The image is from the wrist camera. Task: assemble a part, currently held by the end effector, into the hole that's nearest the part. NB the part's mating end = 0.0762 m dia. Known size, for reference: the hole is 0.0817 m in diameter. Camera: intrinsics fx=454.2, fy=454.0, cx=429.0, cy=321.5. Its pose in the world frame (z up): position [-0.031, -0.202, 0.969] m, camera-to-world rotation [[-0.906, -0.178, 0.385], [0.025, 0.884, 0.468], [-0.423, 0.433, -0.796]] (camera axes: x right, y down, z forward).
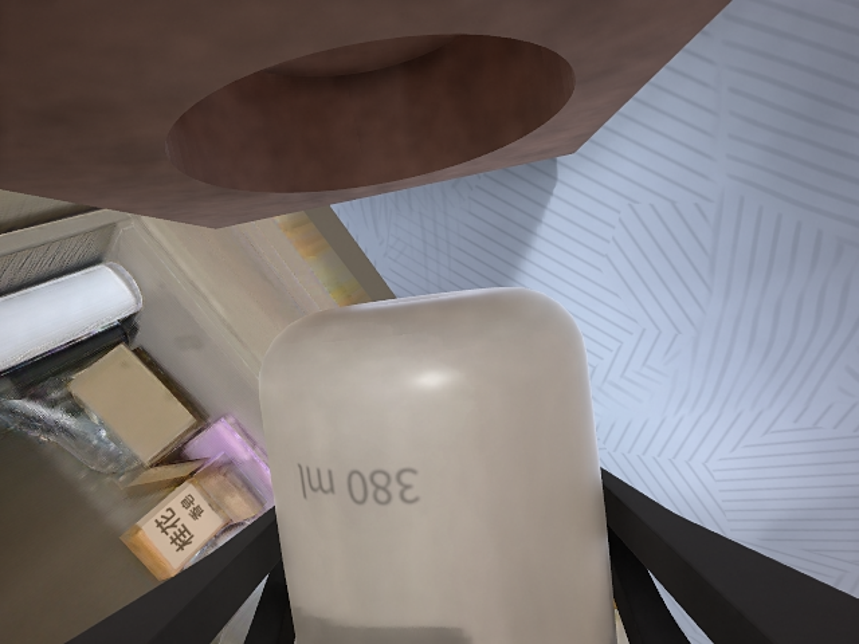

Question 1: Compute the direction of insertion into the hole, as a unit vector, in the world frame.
[0.31, -0.91, -0.26]
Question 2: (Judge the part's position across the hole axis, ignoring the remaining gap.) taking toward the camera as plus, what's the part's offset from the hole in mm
-7.8 mm
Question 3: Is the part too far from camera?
Yes
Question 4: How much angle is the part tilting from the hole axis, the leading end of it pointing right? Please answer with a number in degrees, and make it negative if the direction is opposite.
4
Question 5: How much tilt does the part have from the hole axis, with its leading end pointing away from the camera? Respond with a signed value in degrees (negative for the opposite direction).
0
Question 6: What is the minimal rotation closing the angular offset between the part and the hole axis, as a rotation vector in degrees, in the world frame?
[-2, -2, 3]
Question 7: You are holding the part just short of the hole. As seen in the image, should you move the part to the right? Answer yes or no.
No
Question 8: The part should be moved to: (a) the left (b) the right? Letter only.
a
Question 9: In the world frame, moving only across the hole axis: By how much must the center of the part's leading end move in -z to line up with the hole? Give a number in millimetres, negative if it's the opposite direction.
-6.8
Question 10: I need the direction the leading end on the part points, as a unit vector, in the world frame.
[0.26, -0.92, -0.30]
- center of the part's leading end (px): (414, 298)
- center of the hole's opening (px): (379, 141)
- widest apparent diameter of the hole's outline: 415 px
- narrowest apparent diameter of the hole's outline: 142 px
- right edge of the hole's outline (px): (563, 107)
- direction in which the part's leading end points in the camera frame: [-0.13, -0.99, -0.09]
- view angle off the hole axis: 73 degrees
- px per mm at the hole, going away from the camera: 1.4
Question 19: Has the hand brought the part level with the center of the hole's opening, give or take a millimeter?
no
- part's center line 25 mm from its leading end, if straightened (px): (434, 398)
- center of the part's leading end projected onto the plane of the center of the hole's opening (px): (385, 151)
